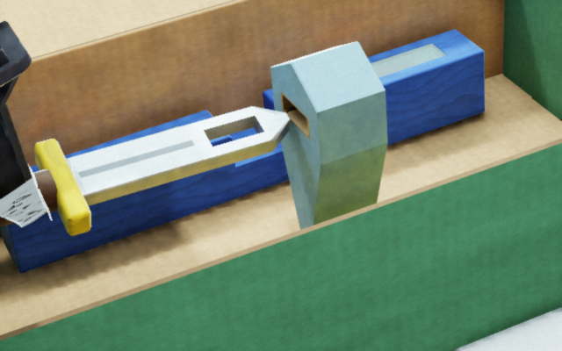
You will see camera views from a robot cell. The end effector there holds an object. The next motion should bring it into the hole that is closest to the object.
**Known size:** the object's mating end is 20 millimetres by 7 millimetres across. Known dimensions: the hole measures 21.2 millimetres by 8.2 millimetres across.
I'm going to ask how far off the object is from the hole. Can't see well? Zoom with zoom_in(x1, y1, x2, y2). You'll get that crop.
zoom_in(120, 40, 350, 270)
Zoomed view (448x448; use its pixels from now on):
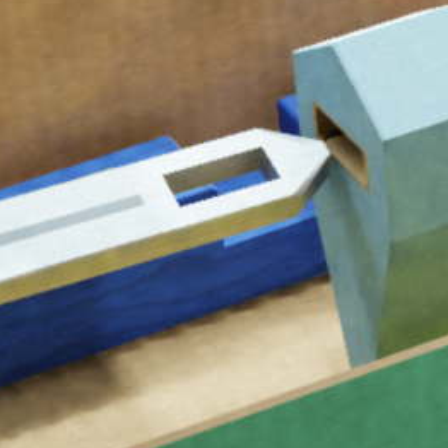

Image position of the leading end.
x=327, y=157

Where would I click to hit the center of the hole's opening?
x=340, y=145

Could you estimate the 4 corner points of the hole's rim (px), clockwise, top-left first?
x=315, y=104, x=363, y=152, x=366, y=188, x=318, y=139

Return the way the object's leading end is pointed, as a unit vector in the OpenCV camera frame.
[0.90, -0.27, 0.33]

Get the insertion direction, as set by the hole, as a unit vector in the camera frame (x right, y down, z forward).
[0.90, -0.31, 0.32]

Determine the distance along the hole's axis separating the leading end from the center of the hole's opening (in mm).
1 mm

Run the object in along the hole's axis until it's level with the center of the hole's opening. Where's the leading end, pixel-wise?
x=331, y=156

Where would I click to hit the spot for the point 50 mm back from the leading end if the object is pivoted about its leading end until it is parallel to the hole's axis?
x=95, y=233

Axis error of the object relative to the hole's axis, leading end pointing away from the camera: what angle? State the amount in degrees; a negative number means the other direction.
1

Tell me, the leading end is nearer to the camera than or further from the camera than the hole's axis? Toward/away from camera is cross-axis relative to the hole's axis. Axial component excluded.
Further

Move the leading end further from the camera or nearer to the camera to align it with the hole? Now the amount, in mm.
Nearer, 7 mm

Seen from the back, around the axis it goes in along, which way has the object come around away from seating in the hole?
Clockwise

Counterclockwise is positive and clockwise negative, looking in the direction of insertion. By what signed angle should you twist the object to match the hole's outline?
+18°

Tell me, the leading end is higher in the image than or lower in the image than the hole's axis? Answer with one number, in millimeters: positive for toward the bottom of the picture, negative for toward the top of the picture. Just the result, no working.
1

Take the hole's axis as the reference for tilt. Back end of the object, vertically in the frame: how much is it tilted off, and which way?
2°, up

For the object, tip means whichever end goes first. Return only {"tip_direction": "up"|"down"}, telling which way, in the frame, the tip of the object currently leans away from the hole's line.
{"tip_direction": "down"}
